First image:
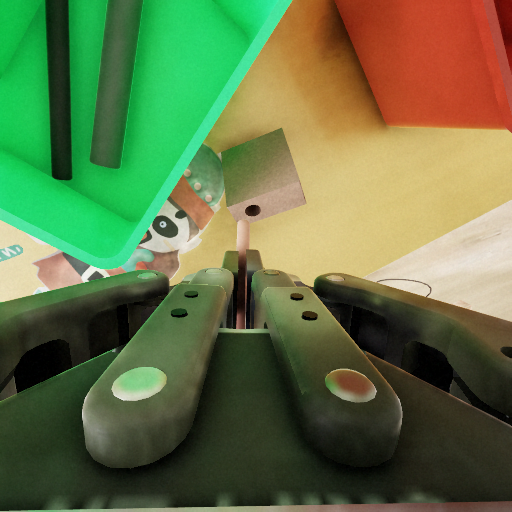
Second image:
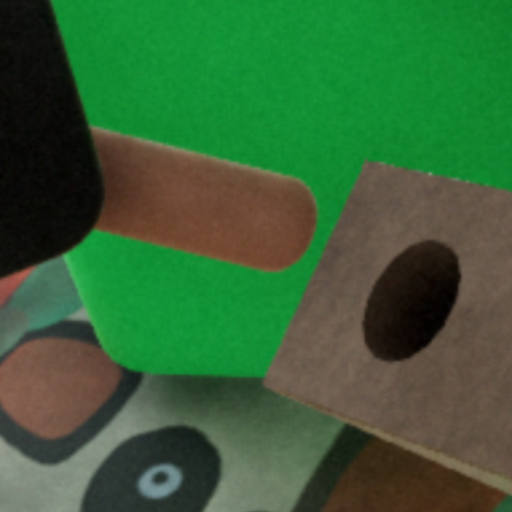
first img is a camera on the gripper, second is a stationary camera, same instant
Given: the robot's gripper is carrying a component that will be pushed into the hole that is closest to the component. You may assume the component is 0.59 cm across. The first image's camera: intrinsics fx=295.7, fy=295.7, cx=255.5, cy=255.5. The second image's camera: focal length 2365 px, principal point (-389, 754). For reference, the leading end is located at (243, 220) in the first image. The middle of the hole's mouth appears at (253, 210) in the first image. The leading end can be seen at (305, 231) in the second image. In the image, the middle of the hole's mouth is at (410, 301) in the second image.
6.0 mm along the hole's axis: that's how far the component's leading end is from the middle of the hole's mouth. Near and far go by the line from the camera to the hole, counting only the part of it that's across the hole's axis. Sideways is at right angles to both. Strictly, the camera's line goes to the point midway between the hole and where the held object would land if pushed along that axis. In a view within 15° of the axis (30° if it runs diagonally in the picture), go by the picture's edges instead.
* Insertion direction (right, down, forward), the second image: [0.87, 0.26, 0.42]
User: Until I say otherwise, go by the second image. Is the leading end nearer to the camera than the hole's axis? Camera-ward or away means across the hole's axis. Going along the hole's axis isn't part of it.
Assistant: No
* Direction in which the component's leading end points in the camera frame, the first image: [0.01, -0.91, 0.41]
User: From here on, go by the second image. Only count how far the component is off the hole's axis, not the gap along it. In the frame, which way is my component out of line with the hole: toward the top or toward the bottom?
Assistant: top
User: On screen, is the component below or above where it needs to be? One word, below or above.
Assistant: above
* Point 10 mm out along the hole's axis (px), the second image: (290, 244)
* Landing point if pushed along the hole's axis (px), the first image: (242, 212)
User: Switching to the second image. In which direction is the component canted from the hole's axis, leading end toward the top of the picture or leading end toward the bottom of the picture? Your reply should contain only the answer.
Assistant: Up
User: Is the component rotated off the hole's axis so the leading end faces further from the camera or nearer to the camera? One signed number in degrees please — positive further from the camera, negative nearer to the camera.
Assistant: -11
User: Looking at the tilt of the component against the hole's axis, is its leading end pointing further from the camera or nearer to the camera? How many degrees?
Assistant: 11 degrees nearer
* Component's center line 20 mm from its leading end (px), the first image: (242, 259)
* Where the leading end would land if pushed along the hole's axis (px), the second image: (374, 264)
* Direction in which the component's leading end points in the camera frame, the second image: [0.96, 0.18, 0.19]
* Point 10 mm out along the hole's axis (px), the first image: (255, 225)
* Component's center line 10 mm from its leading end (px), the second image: (159, 194)
